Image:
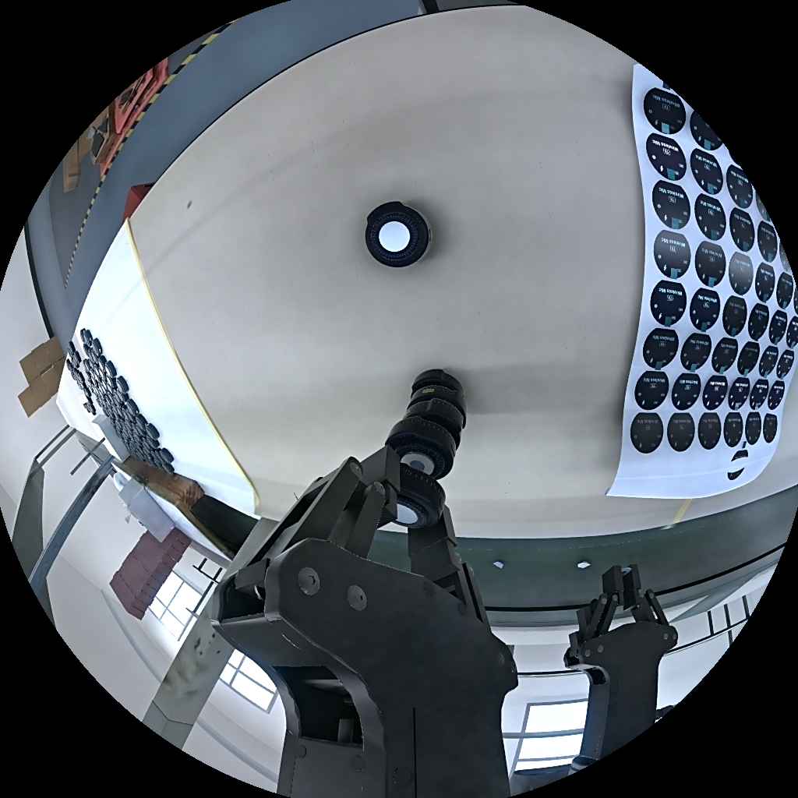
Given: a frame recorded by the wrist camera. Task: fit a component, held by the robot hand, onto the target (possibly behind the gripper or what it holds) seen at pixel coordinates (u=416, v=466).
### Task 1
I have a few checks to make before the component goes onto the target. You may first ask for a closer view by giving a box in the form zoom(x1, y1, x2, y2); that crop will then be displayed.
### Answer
zoom(340, 430, 450, 540)
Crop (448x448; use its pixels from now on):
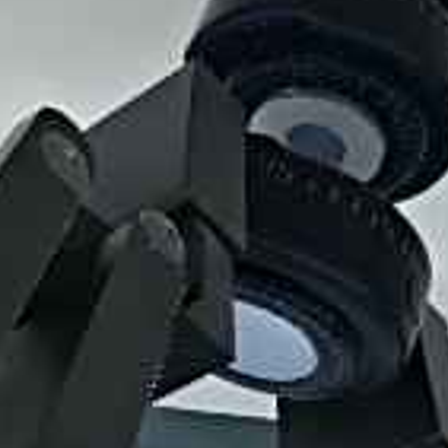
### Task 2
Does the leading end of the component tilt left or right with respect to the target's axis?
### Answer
right
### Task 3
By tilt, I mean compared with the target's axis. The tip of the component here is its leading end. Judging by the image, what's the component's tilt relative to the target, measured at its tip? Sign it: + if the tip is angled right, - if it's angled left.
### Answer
4°
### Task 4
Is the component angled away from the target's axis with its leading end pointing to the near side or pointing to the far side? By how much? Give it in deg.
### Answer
near side, 4°
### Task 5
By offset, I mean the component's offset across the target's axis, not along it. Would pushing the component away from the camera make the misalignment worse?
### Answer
Yes
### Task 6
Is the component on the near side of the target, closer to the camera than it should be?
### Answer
No
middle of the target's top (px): (314, 146)
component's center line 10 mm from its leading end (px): (248, 316)
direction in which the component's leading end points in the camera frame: [0.35, -0.58, 0.74]
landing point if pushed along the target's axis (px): (308, 156)
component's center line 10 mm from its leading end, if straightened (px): (256, 316)
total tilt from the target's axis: 6°
